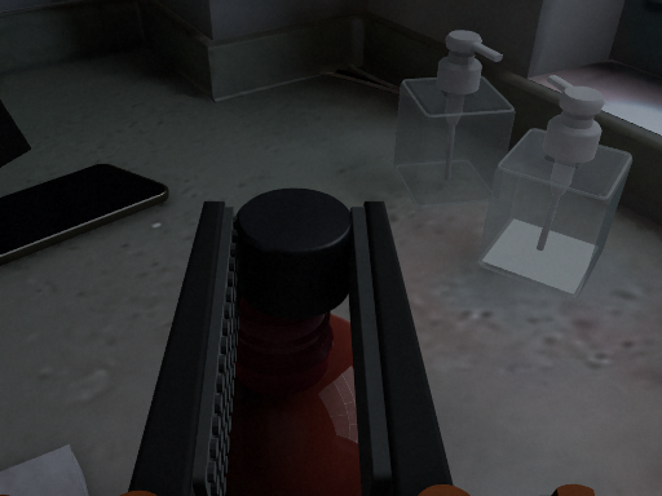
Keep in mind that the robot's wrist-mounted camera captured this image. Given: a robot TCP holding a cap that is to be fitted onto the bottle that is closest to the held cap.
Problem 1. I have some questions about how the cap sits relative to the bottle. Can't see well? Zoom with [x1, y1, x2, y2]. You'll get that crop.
[180, 160, 430, 410]
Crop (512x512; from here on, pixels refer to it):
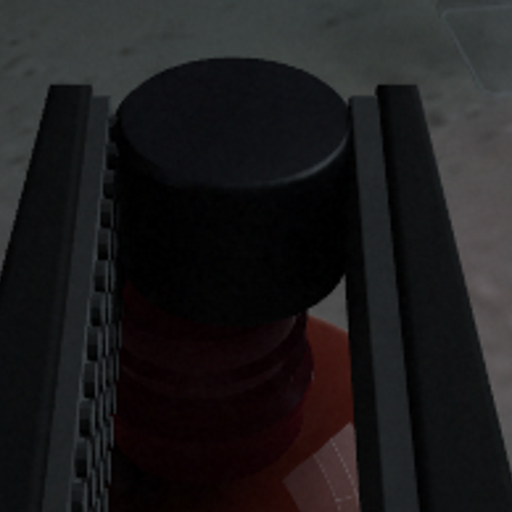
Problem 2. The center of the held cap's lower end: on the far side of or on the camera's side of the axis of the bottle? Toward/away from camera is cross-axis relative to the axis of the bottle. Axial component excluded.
Far side
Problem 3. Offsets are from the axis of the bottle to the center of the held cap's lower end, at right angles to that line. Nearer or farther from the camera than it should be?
farther
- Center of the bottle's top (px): (201, 279)
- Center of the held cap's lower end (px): (235, 251)
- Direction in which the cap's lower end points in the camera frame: [-0.03, 0.81, 0.59]
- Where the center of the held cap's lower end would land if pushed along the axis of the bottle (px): (236, 267)
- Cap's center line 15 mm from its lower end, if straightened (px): (233, 144)
